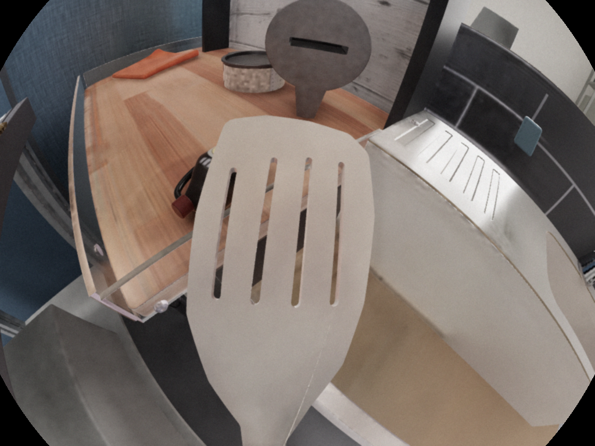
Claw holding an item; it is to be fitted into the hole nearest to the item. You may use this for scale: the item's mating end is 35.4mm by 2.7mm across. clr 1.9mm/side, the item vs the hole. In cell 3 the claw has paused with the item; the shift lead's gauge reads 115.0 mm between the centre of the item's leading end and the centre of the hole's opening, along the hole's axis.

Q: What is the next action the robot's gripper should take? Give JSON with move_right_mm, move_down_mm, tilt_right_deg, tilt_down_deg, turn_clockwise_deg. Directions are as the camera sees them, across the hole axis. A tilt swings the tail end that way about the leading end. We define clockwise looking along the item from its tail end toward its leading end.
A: {"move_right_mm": 8.7, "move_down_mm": 0.7, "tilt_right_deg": 2, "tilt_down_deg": -19, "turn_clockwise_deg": -3}
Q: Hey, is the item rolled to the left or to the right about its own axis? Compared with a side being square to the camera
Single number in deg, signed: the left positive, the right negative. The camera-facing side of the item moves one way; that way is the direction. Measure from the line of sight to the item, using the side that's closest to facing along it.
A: -6
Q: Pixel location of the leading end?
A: (299, 122)
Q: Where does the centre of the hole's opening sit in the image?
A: (318, 45)
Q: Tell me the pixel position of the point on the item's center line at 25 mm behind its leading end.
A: (289, 221)
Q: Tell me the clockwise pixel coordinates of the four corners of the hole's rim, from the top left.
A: (289, 36), (348, 47), (346, 55), (288, 45)
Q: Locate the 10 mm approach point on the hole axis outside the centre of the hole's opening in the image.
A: (319, 48)
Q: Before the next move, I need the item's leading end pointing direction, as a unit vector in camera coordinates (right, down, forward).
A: [0.08, -0.96, 0.28]
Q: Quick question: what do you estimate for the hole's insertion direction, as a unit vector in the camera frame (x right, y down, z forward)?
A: [0.04, -0.81, 0.59]
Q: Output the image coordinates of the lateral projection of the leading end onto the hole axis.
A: (335, 126)
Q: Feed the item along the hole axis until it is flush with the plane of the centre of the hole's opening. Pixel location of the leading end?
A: (305, 44)
